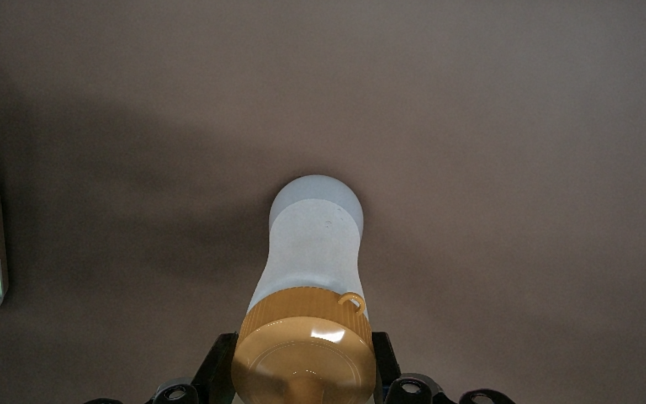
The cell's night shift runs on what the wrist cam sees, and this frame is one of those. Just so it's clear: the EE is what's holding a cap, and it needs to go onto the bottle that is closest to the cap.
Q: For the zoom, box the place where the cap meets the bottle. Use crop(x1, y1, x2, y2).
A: crop(210, 190, 420, 400)
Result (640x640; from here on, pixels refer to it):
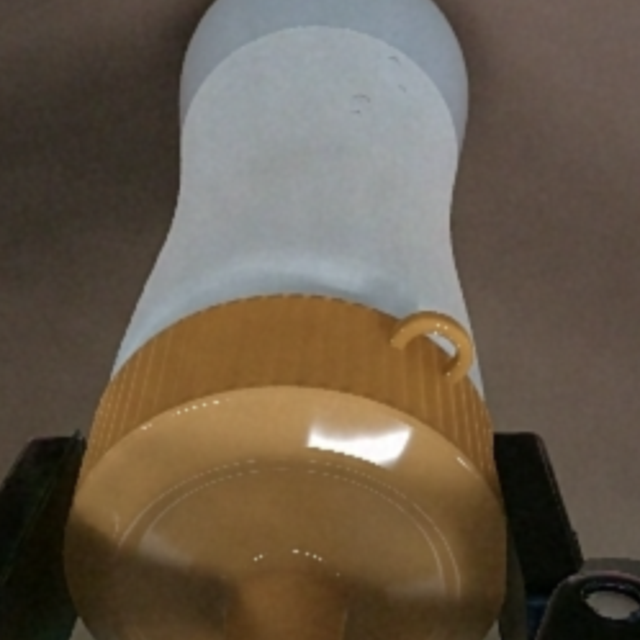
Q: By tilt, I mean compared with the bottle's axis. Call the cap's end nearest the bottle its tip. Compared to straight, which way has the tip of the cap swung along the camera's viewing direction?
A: Toward the camera
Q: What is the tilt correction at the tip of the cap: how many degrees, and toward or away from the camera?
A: 4° away from the camera
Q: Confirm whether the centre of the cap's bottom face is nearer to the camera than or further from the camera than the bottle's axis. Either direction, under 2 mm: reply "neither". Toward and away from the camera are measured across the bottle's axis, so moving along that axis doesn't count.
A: neither
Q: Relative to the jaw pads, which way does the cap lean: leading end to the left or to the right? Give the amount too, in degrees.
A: 0°
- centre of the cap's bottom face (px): [293, 462]
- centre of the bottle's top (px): [294, 442]
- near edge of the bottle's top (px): [308, 278]
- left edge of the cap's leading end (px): [90, 448]
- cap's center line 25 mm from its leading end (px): [284, 623]
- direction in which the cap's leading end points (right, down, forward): [0.00, -0.38, 0.93]
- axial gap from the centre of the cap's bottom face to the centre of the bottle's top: 4.2 mm
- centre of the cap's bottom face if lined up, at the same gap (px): [292, 462]
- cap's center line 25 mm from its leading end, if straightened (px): [280, 611]
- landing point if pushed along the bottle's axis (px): [295, 441]
